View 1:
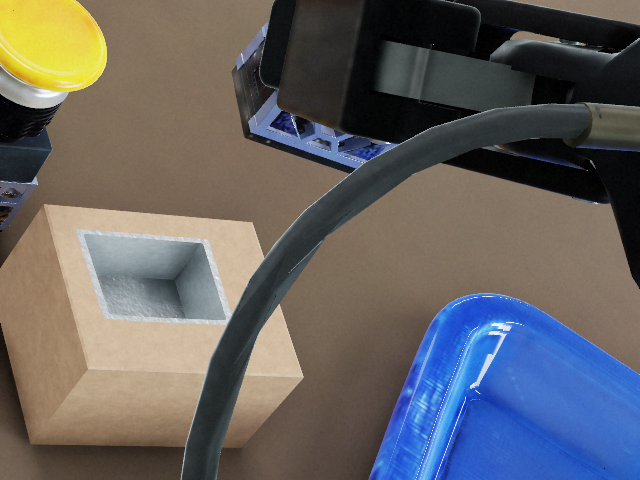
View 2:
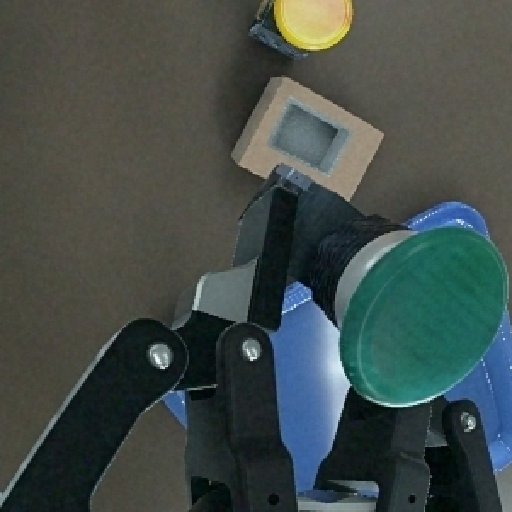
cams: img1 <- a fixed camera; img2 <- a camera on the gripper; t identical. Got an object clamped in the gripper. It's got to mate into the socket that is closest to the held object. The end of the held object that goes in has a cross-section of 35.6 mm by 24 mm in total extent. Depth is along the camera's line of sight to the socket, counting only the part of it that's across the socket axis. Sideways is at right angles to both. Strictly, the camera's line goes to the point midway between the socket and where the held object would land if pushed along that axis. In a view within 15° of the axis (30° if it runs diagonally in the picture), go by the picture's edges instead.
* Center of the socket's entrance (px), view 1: (155, 277)
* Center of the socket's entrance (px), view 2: (310, 137)

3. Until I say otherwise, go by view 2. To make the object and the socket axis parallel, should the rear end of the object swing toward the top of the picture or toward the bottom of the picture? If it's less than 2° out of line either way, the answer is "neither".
neither

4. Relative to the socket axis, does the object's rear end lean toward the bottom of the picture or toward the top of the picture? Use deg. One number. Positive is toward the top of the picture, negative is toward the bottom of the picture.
-1
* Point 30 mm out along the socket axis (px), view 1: (204, 214)
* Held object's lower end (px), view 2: (295, 220)

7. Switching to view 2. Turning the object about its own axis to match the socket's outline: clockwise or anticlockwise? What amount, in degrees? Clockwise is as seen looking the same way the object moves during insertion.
11° anticlockwise

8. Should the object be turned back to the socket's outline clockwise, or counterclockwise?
counterclockwise

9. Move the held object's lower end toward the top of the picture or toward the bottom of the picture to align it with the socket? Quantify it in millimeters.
15 mm up

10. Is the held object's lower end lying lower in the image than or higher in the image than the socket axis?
Lower
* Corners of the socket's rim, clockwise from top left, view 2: (292, 99), (349, 132), (327, 174), (268, 144)

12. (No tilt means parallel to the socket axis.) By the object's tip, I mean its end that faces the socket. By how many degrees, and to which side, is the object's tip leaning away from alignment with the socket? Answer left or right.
5 degrees, left

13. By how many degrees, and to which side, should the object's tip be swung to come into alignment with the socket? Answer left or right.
5 degrees, right
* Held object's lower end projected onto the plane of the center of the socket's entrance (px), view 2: (250, 169)
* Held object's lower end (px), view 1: (297, 126)
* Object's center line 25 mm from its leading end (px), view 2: (325, 244)
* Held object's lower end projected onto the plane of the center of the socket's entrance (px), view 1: (111, 365)
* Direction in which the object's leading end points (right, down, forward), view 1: [-0.55, 0.60, 0.58]
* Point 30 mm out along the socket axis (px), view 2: (326, 143)
